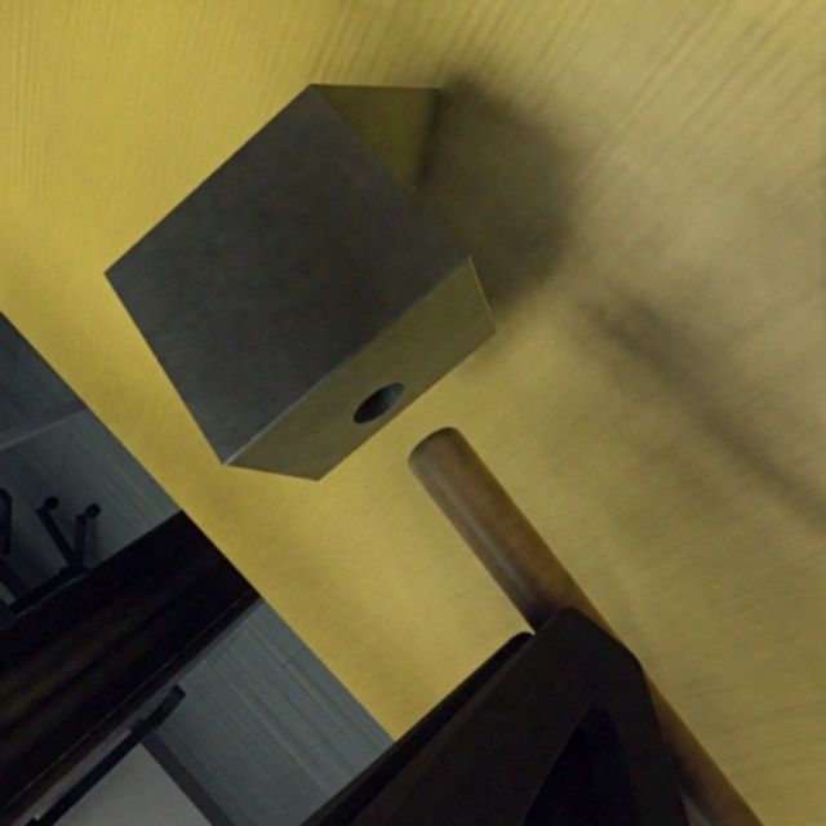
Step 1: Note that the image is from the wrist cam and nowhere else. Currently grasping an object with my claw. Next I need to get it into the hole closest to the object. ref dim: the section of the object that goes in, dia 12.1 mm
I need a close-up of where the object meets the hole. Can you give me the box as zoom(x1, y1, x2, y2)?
zoom(250, 310, 660, 720)
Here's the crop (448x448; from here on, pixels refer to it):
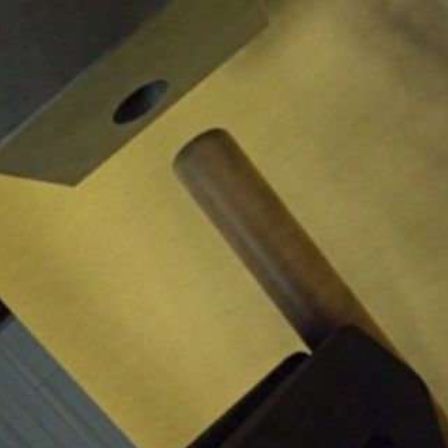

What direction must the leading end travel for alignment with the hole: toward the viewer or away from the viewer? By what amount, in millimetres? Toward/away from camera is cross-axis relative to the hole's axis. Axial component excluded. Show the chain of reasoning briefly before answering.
Leading end at (194, 144), hole at (140, 102)
Gap along the axis ≈ 14.8 mm
Pushed straight in, it lands at (146, 82)
Its miss has a component of 12.7 px toward the viewer
Scale that way ≈ 1.96 px/mm
Offset = 12.7 / 1.96 = 6.5 mm
So: 6.5 mm away

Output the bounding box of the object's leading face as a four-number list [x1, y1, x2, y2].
[167, 122, 221, 166]

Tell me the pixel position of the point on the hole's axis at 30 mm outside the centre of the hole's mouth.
(237, 228)

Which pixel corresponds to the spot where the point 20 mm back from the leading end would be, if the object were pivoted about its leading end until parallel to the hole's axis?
(267, 237)

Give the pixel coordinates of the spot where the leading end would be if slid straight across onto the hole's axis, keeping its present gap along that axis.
(186, 162)

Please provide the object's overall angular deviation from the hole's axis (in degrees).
0
